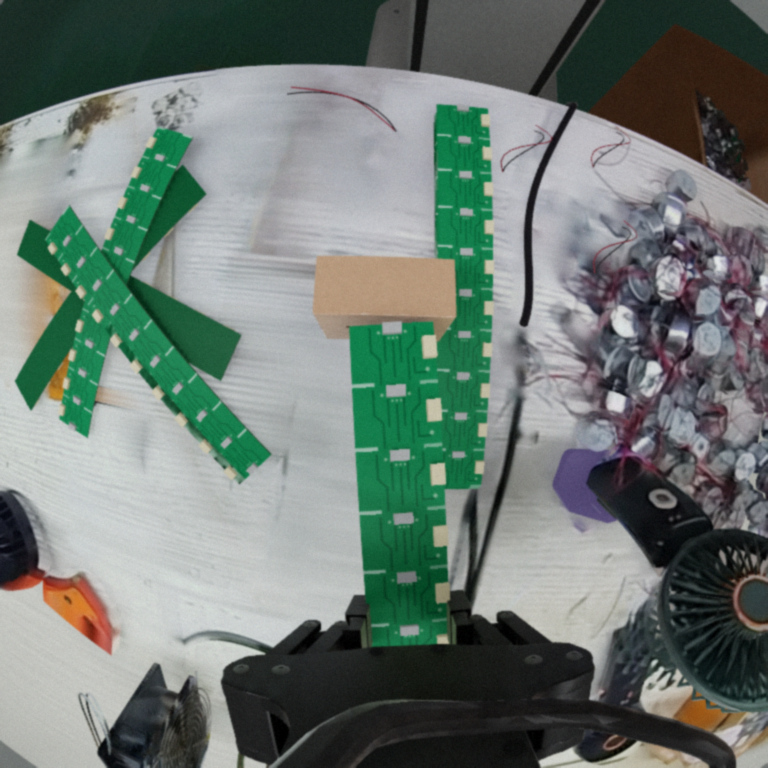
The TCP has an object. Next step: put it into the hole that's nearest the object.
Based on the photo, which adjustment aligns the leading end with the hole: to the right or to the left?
left
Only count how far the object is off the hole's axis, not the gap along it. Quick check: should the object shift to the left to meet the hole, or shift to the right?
It should shift to the left.
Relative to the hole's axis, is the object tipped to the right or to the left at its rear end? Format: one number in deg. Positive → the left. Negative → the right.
-5
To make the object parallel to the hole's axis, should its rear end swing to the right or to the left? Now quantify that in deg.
left, 5 degrees
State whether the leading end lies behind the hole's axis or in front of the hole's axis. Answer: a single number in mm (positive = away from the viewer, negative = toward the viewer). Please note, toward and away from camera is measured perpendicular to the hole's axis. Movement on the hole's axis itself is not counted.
-19
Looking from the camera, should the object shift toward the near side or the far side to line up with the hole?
Far side
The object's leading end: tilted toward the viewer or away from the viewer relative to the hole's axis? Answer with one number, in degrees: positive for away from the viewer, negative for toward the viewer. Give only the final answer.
0
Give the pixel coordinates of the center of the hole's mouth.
(386, 326)
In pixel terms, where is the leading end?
(391, 323)
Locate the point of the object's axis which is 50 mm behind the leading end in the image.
(400, 463)
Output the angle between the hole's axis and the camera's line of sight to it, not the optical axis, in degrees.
75 degrees
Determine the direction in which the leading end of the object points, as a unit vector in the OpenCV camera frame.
[-0.06, -0.99, 0.12]
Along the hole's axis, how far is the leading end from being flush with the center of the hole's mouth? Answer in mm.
4 mm
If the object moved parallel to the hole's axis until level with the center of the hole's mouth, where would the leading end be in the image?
(391, 313)
